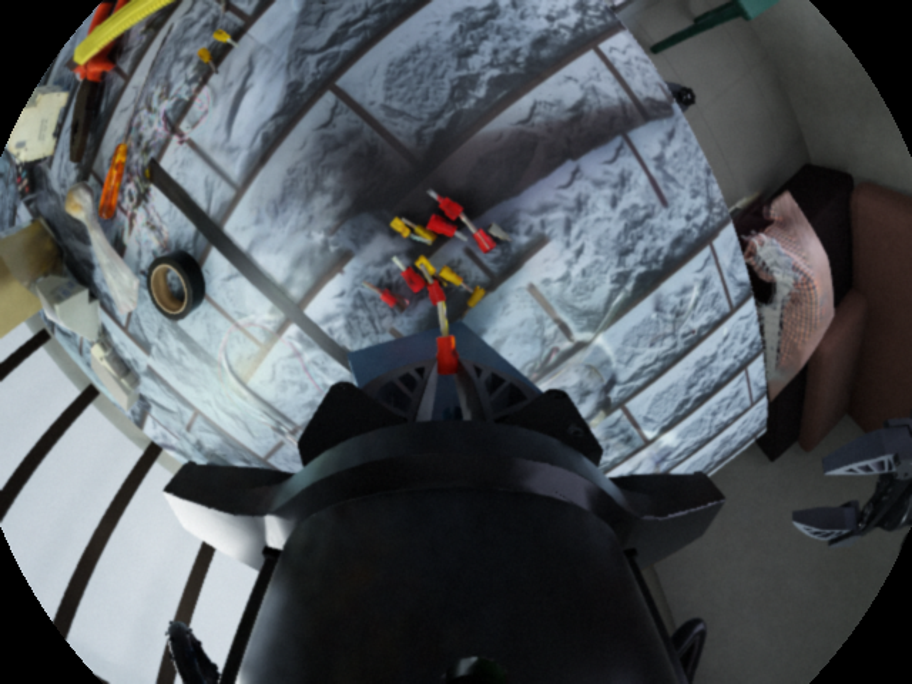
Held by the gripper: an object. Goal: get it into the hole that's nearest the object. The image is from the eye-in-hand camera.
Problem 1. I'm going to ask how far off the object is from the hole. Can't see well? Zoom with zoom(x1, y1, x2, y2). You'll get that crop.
zoom(330, 250, 520, 440)
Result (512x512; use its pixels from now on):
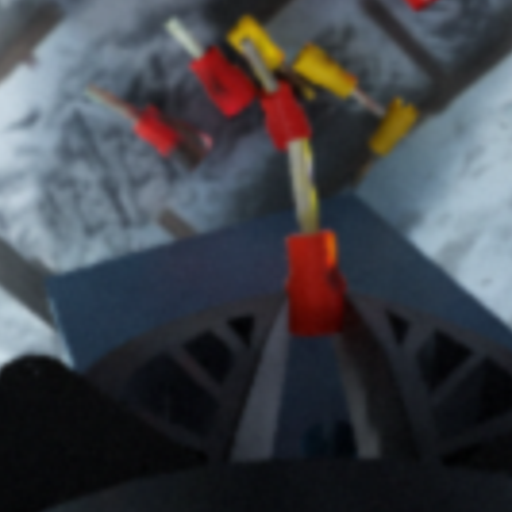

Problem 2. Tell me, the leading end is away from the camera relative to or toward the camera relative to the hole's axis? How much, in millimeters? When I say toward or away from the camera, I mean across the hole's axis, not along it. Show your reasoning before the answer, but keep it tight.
Leading end at (319, 329), hole at (331, 441)
Gap along the axis ≈ 23.2 mm
Pushed straight in, it lands at (330, 431)
Its miss has a component of 10.0 px away from the camera
Scale that way ≈ 3.55 px/mm
Offset = 10.0 / 3.55 = 2.8 mm
Answer: 2.8 mm away

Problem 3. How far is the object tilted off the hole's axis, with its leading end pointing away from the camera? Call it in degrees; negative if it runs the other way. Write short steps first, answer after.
If it were straight, the object would be seen about 55° from end-on
It's seen about 79° from end-on
Its tail end leans 79 - 55 = 24° away from the camera, so its leading end points toward the camera
Answer: -24
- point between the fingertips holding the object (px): (315, 281)
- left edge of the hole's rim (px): (299, 444)
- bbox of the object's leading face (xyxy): [288, 323, 350, 336]
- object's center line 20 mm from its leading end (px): (308, 213)
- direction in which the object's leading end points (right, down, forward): [0.09, 0.99, 0.10]
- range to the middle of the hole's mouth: 16.8 cm
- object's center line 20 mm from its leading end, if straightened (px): (308, 227)
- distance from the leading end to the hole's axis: 2.8 mm
